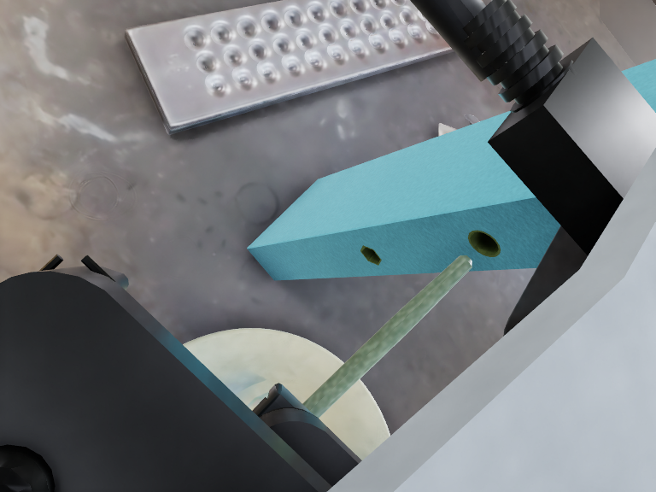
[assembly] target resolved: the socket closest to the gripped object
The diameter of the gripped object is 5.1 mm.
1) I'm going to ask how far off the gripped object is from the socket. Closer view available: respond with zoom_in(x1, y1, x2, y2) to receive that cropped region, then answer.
zoom_in(400, 210, 530, 340)
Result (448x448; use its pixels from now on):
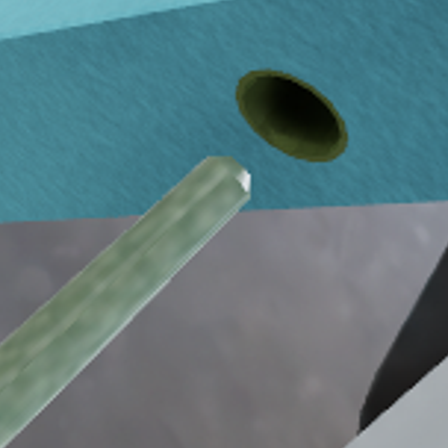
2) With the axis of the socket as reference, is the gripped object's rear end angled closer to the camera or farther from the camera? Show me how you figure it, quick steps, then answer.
If it were straight, the gripped object would be seen about 57° from end-on
It's seen about 82° from end-on
Its rear end leans 82 - 57 = 25° farther from the camera, so its leading end points closer to the camera
=> farther
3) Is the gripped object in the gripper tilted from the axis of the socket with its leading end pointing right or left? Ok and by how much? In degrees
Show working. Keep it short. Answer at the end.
Leading end at (239, 166)
20 mm back along its center line: (30, 368)
If it were straight, that would be at (79, 374)
The difference has a component of 44.9 px left
At about 15.29 px/mm, that's 44.9 / 15.29 = 2.9 mm
Its rear end leans asin(2.9 / 20) = 8° that way, so its leading end points right
=> right, 8 degrees
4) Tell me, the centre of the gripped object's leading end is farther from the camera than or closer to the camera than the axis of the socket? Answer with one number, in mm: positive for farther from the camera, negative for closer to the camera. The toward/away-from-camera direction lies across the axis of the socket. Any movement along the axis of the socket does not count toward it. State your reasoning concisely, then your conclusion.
Leading end at (239, 166), socket at (290, 116)
Gap along the axis ≈ 5.5 mm
Pushed straight in, it lands at (279, 114)
Its miss has a component of 4.8 px farther from the camera
Scale that way ≈ 8.35 px/mm
Offset = 4.8 / 8.35 = 0.6 mm
=> 0.6
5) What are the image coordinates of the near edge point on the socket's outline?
(310, 90)
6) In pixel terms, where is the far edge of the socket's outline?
(271, 141)
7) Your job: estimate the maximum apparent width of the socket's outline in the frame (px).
112 px
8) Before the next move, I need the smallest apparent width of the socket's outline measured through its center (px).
63 px
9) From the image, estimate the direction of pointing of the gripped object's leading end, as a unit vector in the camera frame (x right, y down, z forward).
[0.72, -0.70, -0.02]
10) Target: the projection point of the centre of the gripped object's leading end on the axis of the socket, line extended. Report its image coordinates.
(250, 168)
